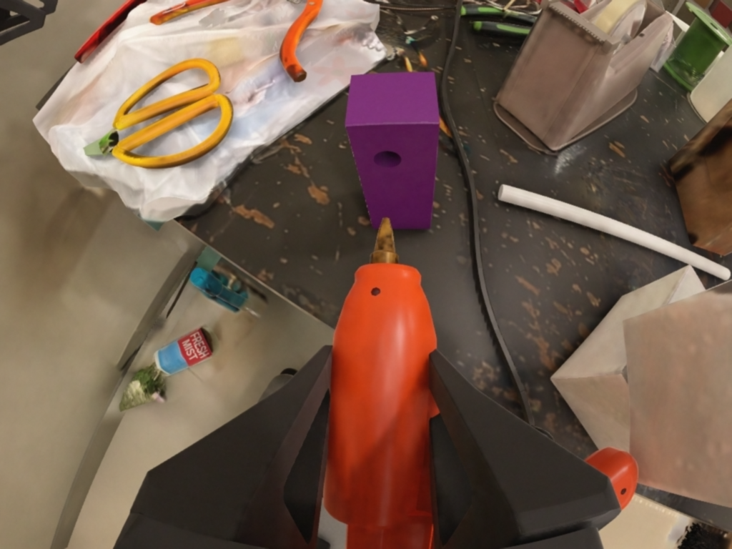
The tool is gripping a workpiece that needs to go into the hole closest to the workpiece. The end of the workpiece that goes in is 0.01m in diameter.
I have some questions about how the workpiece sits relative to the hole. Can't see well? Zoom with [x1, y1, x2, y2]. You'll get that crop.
[300, 80, 500, 280]
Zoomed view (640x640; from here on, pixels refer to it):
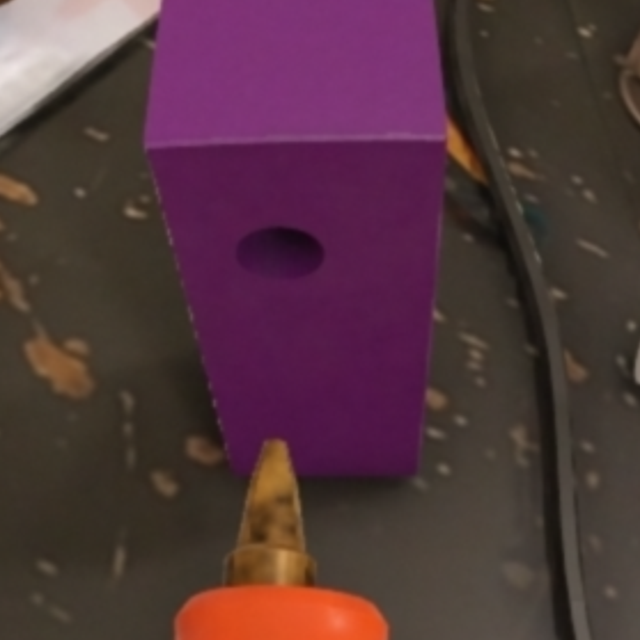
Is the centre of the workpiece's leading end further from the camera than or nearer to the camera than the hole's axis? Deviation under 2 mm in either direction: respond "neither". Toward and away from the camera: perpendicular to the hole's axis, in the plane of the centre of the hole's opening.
nearer
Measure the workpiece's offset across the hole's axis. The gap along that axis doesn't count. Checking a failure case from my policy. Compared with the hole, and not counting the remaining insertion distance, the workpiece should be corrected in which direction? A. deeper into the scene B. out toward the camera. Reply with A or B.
A
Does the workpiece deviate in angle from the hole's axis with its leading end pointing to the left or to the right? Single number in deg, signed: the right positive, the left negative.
0
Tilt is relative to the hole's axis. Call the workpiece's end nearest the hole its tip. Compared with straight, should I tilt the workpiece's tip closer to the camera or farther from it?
Farther from the camera.
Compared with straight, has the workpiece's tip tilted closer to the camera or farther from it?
Closer to the camera.
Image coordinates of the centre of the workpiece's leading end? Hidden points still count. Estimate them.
[275, 443]
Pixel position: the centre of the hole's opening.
[279, 254]
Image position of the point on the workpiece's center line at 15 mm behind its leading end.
[269, 571]
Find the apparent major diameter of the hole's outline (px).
90
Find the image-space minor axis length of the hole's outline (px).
53
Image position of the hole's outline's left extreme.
[234, 253]
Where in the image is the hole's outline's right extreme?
[324, 255]
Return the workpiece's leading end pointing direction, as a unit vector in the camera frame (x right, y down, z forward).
[0.06, -0.97, 0.22]
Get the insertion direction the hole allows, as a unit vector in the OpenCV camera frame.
[0.05, -0.95, 0.30]
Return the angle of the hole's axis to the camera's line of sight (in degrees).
53
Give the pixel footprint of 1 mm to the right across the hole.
7.9
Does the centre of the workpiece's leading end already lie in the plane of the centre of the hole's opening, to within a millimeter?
no
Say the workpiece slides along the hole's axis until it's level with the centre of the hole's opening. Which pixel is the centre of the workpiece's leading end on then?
[280, 242]
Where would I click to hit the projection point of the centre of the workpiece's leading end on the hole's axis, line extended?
[274, 453]
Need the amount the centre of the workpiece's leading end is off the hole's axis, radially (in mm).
2
